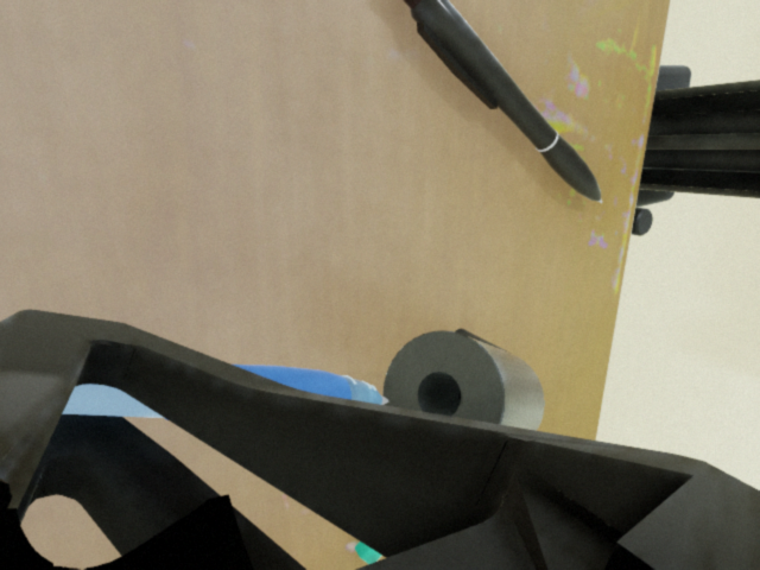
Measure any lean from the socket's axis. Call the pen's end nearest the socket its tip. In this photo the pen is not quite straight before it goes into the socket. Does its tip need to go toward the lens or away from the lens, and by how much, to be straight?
Away from the lens, 9°

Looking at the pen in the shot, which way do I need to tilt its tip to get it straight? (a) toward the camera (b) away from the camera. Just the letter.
b

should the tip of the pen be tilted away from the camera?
yes

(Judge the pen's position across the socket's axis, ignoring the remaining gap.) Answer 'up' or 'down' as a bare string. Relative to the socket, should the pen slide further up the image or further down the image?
up

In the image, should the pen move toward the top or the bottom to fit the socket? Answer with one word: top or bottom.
top

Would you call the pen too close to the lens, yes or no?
No
